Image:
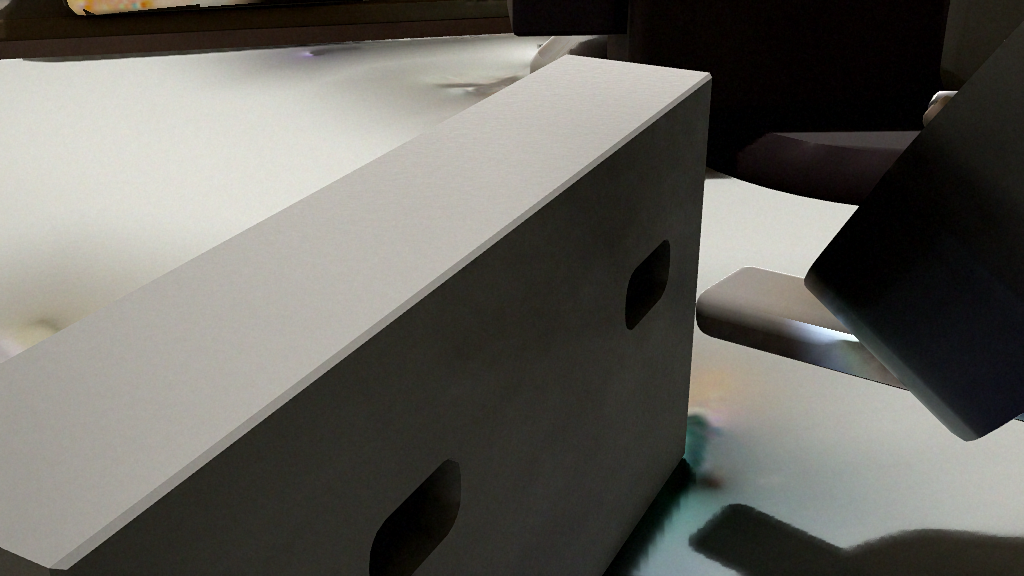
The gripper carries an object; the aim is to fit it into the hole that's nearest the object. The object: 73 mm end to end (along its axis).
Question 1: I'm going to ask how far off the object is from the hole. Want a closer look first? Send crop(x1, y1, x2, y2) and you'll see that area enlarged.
crop(570, 120, 900, 450)
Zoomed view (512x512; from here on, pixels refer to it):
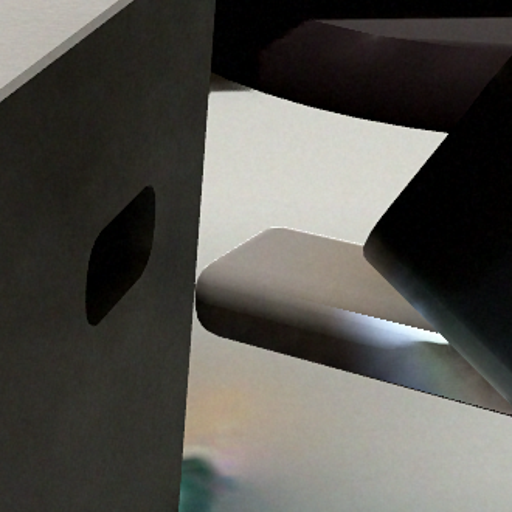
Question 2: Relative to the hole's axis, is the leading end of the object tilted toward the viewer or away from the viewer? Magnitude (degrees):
14° away
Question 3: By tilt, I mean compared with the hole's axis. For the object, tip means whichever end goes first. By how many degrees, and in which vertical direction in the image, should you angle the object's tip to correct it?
2° down
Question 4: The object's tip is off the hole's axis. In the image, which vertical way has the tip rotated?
Up
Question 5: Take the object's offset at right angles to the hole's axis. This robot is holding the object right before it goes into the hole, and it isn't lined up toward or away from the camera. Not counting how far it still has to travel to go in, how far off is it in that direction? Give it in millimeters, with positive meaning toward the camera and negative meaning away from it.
-12 mm
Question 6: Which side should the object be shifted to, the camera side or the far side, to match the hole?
The camera side, 12 mm.
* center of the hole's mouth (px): (121, 254)
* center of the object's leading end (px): (225, 274)
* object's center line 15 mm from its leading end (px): (364, 308)
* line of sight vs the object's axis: 61°
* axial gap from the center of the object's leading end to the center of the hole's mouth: 7 mm
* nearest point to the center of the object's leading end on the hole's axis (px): (193, 270)
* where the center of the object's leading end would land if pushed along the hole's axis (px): (158, 259)
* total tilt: 14°
